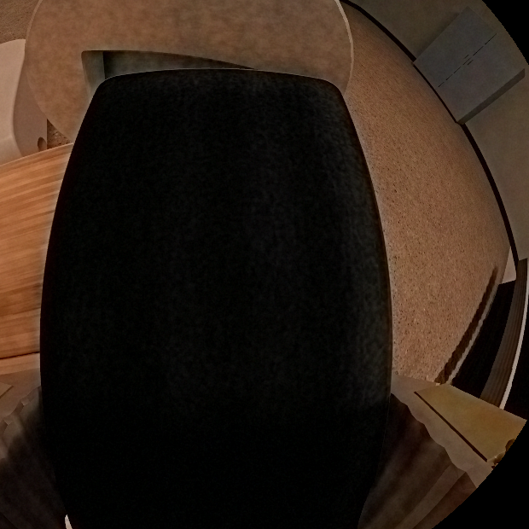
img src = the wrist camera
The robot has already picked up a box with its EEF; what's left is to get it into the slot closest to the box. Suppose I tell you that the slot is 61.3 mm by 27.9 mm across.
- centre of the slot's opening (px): [183, 93]
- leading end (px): [217, 102]
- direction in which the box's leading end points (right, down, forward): [0.02, -0.96, 0.28]
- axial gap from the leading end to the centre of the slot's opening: 7.8 mm
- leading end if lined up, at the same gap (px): [181, 109]
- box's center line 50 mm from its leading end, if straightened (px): [219, 293]
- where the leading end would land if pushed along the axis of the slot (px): [216, 86]

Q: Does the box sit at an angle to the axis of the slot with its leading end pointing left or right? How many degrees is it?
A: right, 1°

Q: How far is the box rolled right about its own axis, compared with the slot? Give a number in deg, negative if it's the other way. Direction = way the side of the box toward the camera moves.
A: -14

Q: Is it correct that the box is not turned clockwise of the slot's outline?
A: Yes

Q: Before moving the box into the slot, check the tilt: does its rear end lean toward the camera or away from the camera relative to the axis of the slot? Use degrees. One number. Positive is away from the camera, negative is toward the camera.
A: +1

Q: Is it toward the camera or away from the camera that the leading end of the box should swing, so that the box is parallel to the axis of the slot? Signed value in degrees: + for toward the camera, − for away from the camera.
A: -1

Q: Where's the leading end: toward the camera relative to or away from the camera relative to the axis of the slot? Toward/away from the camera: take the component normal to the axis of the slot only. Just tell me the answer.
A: toward

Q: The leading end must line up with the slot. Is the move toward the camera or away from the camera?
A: away
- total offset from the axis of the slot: 10.3 mm
